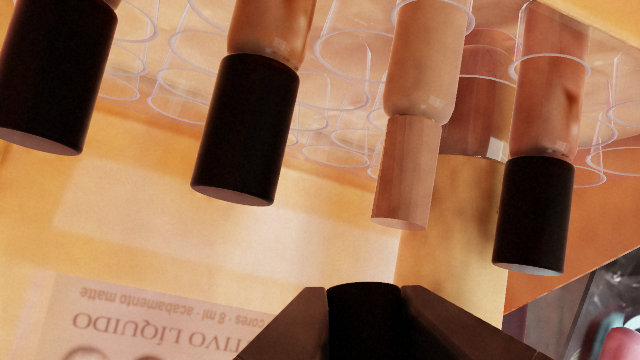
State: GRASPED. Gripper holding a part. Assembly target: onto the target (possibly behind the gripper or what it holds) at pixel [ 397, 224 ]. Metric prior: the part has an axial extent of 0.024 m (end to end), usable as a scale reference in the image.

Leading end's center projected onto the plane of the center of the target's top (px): (374, 222)
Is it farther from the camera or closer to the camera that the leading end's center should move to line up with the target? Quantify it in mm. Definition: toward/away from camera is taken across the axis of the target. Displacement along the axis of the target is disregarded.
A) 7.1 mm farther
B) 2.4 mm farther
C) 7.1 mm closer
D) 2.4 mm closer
D
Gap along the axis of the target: 13.2 mm
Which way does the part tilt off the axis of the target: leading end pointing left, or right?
Left
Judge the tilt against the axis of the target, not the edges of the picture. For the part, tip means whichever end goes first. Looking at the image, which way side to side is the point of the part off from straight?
Left
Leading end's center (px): (362, 289)
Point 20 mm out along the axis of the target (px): (380, 330)
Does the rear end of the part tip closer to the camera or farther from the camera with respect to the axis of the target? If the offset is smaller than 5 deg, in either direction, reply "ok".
Closer
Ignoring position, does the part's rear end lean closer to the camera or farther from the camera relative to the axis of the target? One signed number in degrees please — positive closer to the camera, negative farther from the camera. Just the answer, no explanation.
9.8
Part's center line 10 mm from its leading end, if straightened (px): (353, 342)
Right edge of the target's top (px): (426, 229)
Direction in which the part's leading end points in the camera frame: [-0.02, -0.92, 0.40]
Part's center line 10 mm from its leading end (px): (365, 343)
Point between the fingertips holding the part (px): (357, 312)
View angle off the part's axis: 77.8 deg
